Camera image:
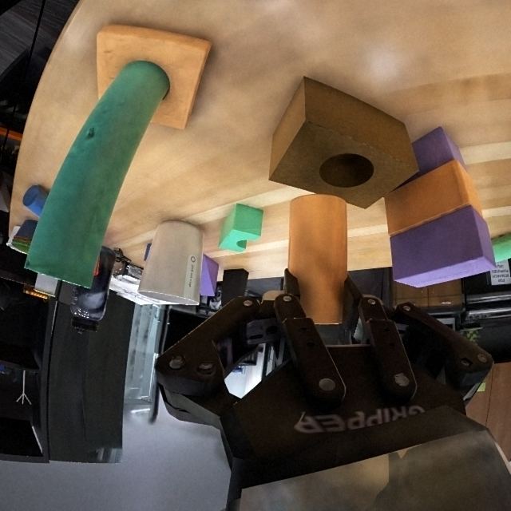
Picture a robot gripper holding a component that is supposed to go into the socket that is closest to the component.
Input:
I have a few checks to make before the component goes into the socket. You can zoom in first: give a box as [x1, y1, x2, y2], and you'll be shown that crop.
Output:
[170, 90, 450, 370]
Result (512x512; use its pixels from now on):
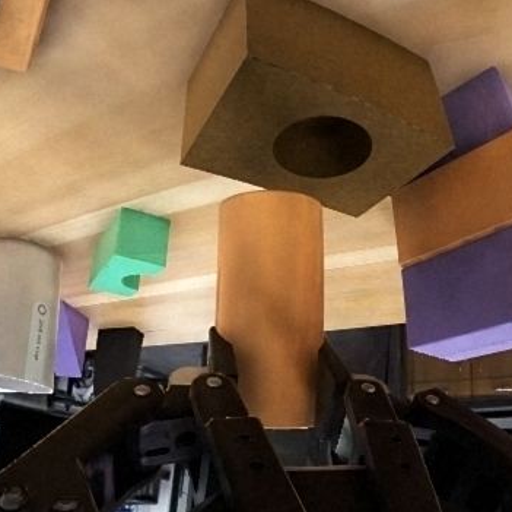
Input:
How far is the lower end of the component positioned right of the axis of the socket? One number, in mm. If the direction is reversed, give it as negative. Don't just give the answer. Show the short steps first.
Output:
Leading end at (270, 208), socket at (322, 149)
Gap along the axis ≈ 25.2 mm
Pushed straight in, it lands at (269, 153)
Its miss has a component of 53.3 px left
Scale that way ≈ 2.57 px/mm
Offset = 53.3 / 2.57 = 20.7 mm
=> -20.7
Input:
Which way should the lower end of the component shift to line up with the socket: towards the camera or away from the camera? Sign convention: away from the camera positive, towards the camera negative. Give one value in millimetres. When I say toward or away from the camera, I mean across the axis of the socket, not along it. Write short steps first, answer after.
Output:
Leading end at (270, 208), socket at (322, 149)
Gap along the axis ≈ 25.2 mm
Pushed straight in, it lands at (269, 153)
Its miss has a component of 1.9 px away from the camera
Scale that way ≈ 1.57 px/mm
Offset = 1.9 / 1.57 = 1.2 mm
=> -1.2
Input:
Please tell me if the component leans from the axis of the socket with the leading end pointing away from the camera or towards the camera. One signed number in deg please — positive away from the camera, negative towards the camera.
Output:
-12
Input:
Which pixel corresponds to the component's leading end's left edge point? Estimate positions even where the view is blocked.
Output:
(218, 209)
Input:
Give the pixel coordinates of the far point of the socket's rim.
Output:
(322, 178)
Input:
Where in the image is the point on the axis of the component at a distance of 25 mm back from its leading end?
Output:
(270, 276)
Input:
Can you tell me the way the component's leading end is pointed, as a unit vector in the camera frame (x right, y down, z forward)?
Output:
[0.06, -0.99, 0.13]
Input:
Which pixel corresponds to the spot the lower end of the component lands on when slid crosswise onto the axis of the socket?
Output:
(327, 205)
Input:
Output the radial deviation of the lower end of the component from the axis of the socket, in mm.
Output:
20.8
